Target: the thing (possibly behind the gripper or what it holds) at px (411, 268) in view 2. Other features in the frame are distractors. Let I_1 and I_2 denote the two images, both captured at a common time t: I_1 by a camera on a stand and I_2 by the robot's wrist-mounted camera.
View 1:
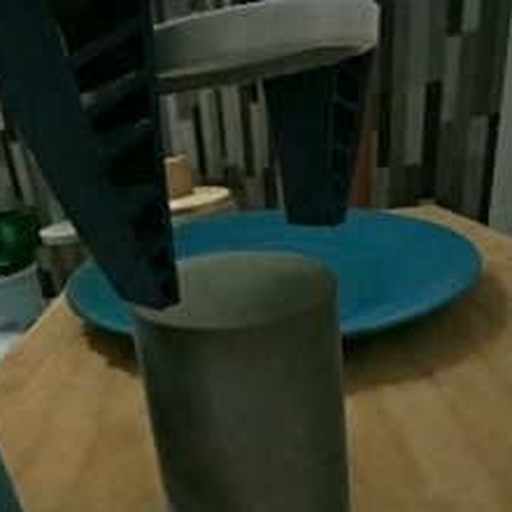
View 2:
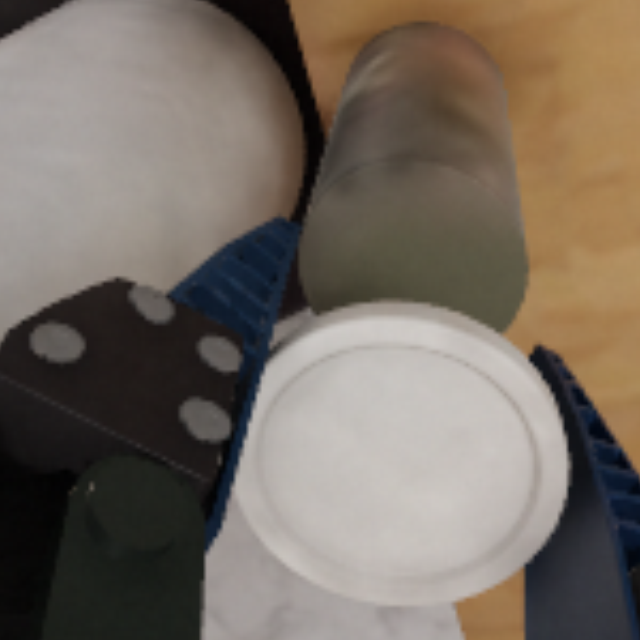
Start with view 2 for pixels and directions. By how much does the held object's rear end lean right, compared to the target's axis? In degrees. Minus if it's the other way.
1
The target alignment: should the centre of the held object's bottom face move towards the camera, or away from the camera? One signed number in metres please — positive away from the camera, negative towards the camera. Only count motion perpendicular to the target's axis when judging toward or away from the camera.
-0.0036
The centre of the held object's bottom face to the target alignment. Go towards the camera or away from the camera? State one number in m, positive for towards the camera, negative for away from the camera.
0.0036
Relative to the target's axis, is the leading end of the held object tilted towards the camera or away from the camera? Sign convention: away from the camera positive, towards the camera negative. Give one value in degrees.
0
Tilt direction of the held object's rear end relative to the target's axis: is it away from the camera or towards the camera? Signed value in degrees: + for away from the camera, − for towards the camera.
0
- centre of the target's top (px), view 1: [227, 281]
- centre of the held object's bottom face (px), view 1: [228, 76]
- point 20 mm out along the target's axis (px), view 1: [216, 174]
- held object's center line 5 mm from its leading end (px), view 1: [225, 41]
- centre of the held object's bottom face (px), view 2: [398, 441]
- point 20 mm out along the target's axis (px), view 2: [404, 344]
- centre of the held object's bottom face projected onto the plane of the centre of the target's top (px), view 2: [411, 288]
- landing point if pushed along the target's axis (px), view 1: [246, 281]
